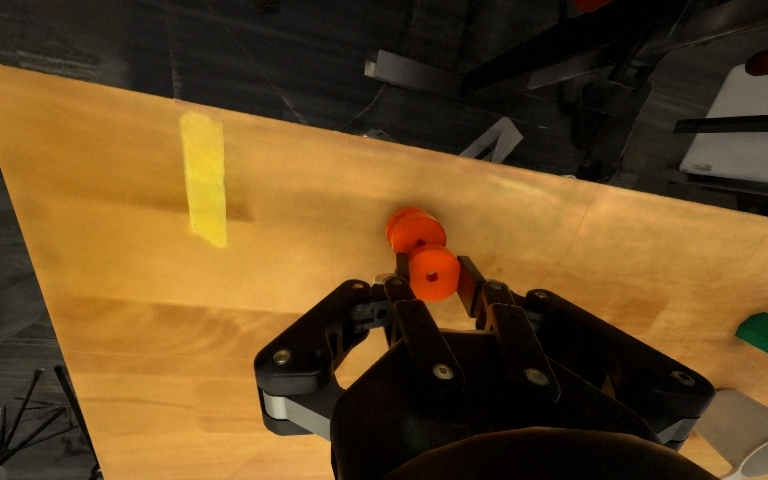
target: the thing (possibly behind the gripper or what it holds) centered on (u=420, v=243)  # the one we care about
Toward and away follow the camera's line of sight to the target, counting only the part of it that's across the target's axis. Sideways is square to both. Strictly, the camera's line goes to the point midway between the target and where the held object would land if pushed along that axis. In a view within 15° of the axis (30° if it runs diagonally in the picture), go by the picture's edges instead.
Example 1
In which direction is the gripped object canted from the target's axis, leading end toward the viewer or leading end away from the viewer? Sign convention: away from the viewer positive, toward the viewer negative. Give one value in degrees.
6

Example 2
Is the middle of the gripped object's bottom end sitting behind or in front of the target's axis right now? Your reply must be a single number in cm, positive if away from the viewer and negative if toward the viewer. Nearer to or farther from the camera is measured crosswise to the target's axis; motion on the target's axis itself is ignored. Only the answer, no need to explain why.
1.5

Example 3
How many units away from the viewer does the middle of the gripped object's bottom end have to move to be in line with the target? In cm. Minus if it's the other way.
-1.5
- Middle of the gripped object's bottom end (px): (430,269)
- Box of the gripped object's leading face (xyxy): [402, 243, 458, 293]
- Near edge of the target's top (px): (407,221)
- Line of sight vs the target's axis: 27°
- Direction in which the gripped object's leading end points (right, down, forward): [0.03, -0.35, 0.94]
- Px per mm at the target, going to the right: 1.5
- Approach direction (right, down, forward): [-0.11, -0.37, 0.92]
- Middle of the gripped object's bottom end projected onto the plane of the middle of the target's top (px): (426,262)
